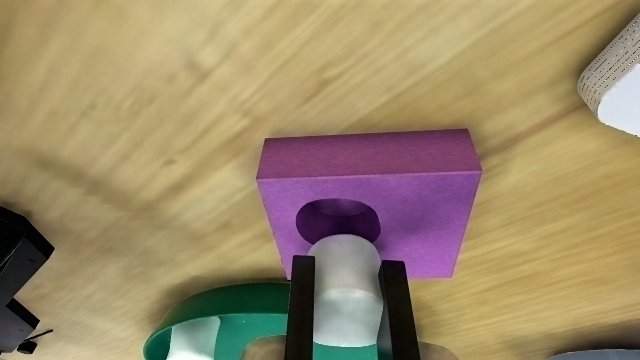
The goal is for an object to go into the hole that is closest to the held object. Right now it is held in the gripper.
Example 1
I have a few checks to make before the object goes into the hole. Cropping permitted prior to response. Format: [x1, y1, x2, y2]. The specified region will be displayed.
[250, 160, 450, 360]
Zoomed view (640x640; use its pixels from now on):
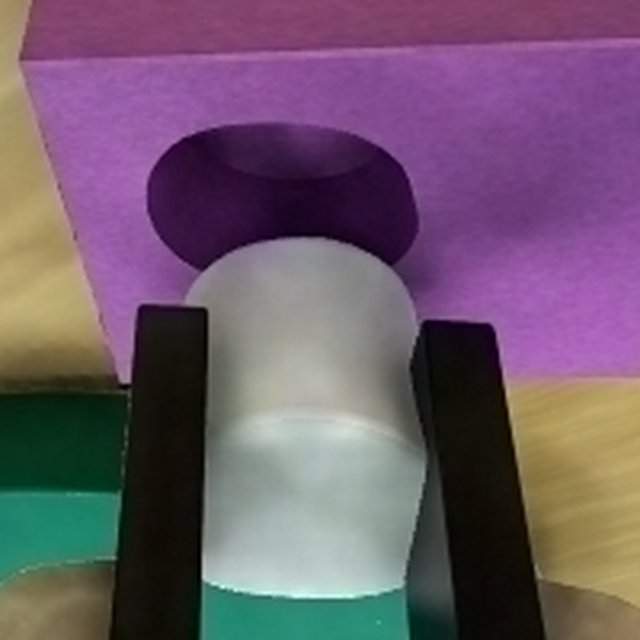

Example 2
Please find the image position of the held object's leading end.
(297, 322)

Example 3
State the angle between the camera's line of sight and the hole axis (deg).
53

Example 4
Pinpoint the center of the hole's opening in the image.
(279, 214)

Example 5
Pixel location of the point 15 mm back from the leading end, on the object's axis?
(301, 419)

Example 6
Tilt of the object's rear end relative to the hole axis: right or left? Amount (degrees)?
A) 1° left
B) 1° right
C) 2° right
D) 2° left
C

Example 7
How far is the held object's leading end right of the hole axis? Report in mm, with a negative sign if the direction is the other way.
+2.2

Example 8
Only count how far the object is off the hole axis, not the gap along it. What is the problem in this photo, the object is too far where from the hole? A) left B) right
B

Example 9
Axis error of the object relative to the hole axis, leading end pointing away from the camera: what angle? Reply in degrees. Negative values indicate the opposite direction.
+15

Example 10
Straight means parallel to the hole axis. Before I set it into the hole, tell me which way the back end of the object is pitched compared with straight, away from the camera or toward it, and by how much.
Toward the camera by 15°

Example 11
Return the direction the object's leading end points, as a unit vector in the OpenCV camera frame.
[0.02, -0.51, 0.86]

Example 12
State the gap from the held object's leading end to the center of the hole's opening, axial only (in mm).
4.2

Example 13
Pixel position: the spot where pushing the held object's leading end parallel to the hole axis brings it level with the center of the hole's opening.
(297, 292)

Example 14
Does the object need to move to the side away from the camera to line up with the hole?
No

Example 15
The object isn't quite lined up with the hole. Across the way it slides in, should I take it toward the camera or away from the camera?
toward
